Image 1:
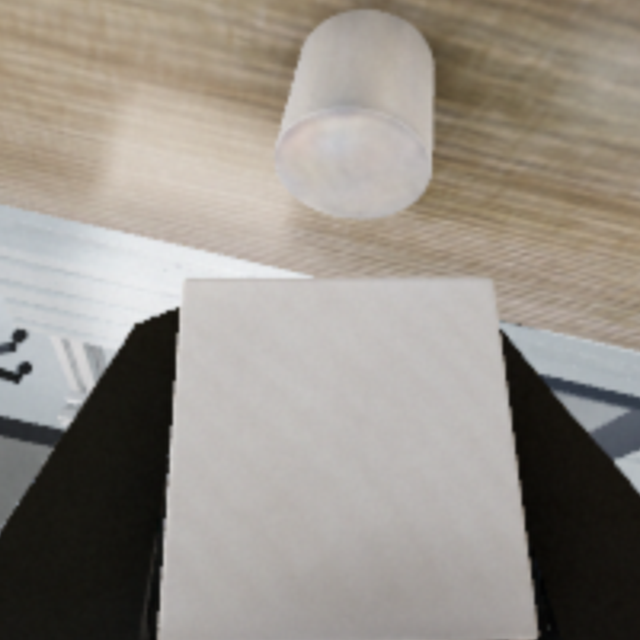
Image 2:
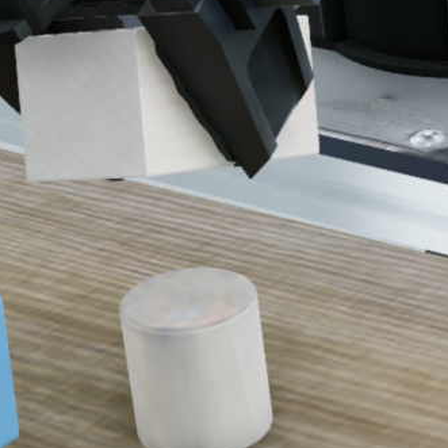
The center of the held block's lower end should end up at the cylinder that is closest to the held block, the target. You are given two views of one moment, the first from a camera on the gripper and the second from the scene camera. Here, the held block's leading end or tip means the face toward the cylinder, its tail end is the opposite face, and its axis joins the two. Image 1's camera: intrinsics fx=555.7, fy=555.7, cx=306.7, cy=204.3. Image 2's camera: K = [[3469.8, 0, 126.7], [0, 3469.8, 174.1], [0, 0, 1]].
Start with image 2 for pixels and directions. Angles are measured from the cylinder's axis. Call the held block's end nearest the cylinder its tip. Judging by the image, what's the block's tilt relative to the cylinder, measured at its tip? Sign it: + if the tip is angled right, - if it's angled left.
-4°
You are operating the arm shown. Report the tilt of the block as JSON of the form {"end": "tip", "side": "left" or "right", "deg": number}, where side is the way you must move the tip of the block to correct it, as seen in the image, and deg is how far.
{"end": "tip", "side": "right", "deg": 4}
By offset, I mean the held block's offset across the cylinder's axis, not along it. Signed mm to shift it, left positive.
1.4 mm
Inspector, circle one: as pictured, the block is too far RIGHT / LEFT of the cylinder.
Right
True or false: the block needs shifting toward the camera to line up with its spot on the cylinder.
False
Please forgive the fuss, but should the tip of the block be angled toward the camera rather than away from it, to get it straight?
No
